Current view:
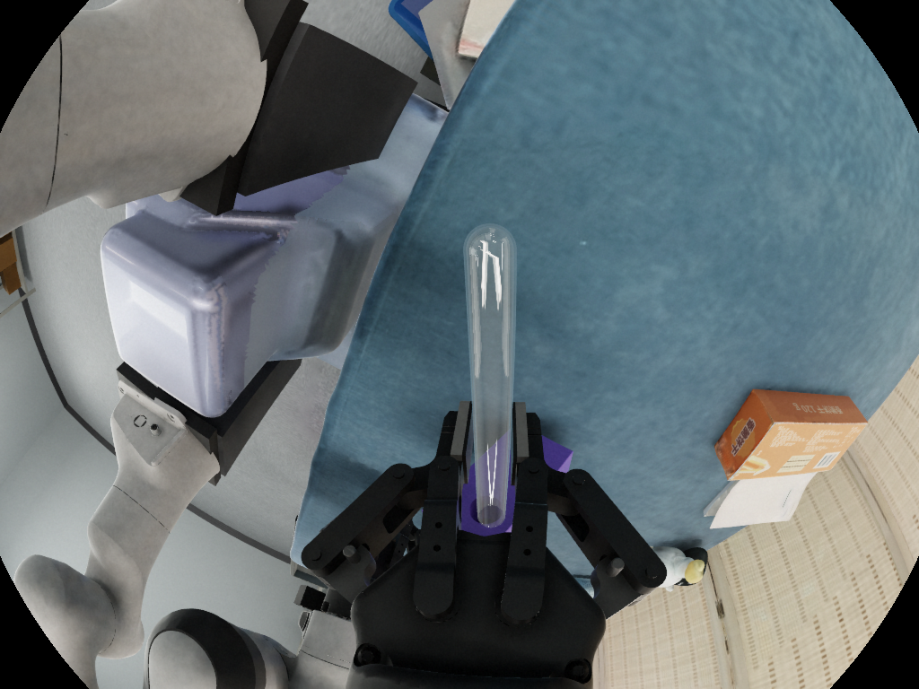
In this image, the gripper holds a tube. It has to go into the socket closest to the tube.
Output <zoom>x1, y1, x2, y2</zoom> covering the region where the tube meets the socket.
<zoom>430, 440, 560, 570</zoom>
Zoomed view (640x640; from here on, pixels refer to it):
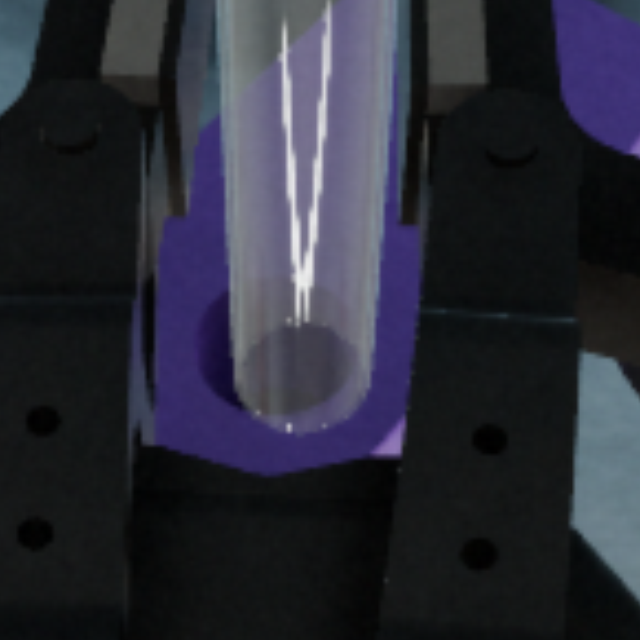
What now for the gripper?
Shift the tube 3.7 mm left and 9.3 mm away from the camera. Then slide it straight in.
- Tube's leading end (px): (302, 375)
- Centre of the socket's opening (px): (276, 343)
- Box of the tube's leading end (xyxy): [234, 319, 370, 433]
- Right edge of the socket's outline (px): (359, 341)
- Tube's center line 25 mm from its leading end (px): (303, 288)
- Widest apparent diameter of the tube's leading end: 136 px
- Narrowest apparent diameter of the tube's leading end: 114 px
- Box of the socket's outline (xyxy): [194, 276, 359, 414]
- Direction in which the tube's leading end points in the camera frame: [0.06, 0.84, 0.54]
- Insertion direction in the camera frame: [0.07, 0.84, 0.55]
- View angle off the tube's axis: 29°
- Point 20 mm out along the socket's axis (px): (275, 276)
